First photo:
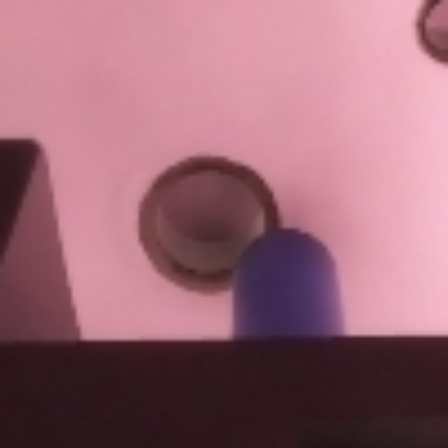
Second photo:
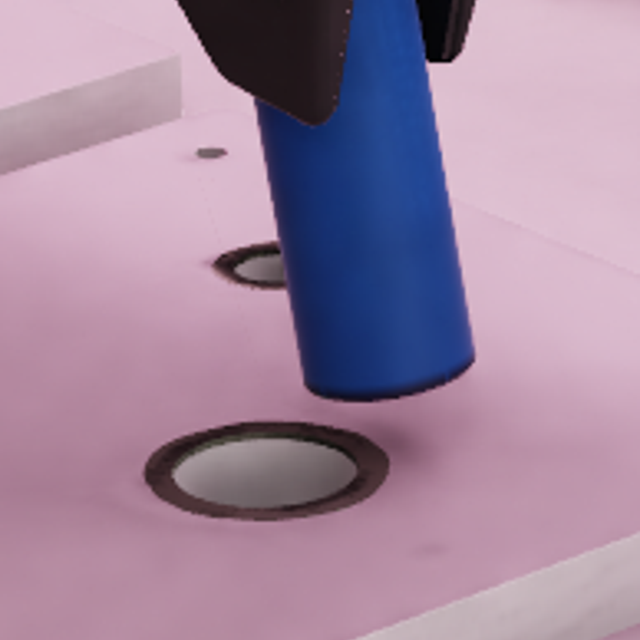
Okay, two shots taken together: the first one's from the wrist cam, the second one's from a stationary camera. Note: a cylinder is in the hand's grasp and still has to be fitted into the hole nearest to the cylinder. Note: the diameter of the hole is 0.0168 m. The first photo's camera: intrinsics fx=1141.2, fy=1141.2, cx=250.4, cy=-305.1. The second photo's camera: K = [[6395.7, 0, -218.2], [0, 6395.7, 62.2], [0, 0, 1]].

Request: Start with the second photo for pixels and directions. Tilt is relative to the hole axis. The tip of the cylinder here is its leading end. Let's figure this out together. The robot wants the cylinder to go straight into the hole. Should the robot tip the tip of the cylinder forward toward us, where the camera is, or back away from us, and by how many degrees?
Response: Back away from us, 5 degrees.
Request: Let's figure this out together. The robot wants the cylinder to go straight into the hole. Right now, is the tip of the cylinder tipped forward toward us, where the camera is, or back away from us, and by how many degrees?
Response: Forward toward us, 5 degrees.
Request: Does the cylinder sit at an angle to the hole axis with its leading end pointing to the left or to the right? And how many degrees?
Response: right, 7°
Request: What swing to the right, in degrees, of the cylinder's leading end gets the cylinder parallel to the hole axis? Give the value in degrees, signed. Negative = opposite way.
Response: -7
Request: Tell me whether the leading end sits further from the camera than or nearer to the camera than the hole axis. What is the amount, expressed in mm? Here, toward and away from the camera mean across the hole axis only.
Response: further, 5.2 mm
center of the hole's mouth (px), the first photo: [209, 223]
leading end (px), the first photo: [286, 281]
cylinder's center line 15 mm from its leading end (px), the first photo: [288, 329]
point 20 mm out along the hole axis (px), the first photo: [205, 302]
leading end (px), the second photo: [390, 374]
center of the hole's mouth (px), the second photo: [265, 469]
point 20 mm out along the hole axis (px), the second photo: [256, 266]
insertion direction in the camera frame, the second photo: [0.06, 0.94, 0.34]
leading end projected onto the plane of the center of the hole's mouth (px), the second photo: [393, 441]
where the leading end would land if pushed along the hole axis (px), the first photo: [284, 255]
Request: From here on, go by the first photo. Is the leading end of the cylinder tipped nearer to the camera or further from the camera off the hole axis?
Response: further
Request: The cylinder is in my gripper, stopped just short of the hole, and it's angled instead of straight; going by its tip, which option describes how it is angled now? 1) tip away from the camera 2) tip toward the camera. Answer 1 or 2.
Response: 1
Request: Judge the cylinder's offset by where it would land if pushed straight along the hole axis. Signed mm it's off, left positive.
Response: -11.7 mm
